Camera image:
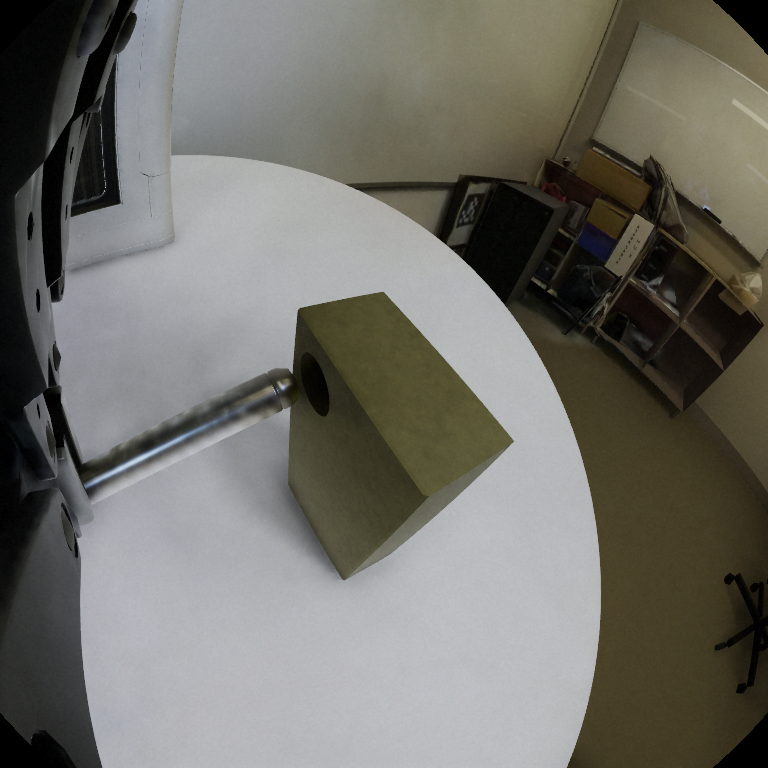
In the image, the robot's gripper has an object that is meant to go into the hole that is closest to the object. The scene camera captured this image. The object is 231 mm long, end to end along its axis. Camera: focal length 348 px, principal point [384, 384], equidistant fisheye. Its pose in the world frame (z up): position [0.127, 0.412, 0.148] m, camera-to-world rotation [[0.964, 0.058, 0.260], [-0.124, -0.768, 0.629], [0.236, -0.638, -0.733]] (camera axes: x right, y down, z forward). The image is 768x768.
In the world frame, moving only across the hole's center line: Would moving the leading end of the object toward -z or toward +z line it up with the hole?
+z
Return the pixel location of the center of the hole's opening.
[313, 384]
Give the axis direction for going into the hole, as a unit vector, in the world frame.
[0.90, 0.44, 0.00]
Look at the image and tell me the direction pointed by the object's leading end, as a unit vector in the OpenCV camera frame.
[0.84, -0.38, 0.38]
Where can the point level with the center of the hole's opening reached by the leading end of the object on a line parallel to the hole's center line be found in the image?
[298, 380]
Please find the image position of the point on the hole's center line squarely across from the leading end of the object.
[312, 385]
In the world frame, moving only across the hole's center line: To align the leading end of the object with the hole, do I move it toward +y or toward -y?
-y
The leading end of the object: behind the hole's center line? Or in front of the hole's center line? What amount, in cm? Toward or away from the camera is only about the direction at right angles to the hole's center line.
behind, 1.06 cm
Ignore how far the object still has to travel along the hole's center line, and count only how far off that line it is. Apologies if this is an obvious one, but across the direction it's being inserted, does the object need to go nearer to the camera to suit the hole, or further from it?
nearer
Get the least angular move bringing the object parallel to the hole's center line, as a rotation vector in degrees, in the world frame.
[-4, 8, 1]
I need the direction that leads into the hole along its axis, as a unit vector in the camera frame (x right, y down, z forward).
[0.81, -0.29, 0.51]
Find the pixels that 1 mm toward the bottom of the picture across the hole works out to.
4.3
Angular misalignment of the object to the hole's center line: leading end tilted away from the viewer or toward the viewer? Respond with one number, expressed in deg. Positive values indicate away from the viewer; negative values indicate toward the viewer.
-8
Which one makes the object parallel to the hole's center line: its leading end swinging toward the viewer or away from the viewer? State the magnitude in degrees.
away, 8°
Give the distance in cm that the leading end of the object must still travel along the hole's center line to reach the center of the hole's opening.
0.03 cm
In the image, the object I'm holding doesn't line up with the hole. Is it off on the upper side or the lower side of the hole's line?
upper
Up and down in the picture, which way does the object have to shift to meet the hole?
Down
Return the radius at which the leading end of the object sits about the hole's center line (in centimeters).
1.08 cm
